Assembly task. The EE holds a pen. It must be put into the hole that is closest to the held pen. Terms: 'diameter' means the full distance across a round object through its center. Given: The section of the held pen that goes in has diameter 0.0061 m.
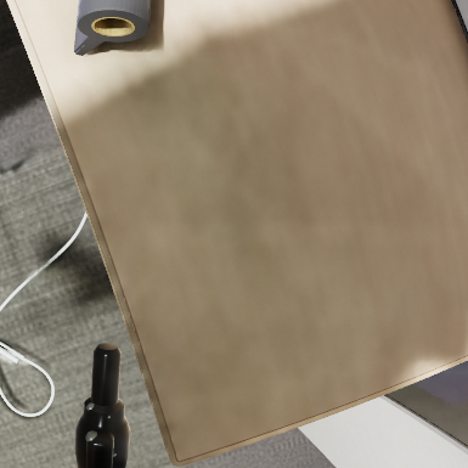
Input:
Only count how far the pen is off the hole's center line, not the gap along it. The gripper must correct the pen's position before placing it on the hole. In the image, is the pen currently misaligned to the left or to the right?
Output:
To the right
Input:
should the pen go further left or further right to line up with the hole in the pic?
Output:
further left
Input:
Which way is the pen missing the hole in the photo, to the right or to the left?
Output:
It's missing it to the right.
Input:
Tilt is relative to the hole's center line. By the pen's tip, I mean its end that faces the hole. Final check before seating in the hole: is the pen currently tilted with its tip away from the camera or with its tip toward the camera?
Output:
It is tilted with its tip 8° toward the camera.
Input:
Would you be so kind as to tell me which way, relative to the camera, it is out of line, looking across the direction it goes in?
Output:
Away from the camera
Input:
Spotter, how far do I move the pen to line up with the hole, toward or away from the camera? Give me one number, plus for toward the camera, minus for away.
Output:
+1.0 mm
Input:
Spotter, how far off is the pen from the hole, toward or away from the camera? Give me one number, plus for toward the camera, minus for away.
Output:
-1.0 mm
